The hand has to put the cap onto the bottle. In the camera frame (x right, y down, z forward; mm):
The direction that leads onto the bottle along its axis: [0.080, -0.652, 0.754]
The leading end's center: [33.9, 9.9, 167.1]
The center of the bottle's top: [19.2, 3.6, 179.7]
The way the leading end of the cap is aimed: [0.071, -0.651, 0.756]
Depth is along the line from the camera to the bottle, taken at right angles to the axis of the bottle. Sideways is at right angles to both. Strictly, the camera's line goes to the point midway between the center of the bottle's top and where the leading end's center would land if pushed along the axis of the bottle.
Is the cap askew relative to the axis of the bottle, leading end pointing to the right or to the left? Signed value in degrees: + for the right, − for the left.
-1
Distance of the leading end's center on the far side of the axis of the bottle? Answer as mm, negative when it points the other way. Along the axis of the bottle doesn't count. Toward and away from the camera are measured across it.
-1.3
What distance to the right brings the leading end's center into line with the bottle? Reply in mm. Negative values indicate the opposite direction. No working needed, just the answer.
-16.0
